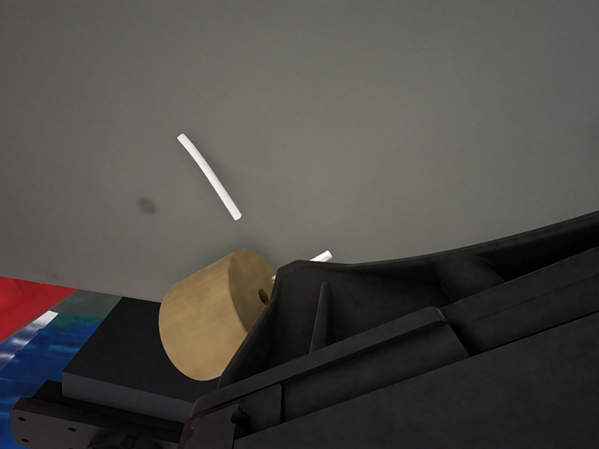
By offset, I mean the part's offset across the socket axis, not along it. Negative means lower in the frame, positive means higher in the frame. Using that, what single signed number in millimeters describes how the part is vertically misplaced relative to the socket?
+5.1 mm

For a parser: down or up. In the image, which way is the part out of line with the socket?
up

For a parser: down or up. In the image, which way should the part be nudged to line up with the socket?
down

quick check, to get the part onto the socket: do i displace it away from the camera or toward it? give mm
toward the camera, 1.7 mm

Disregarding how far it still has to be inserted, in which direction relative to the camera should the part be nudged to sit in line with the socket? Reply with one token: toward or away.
toward
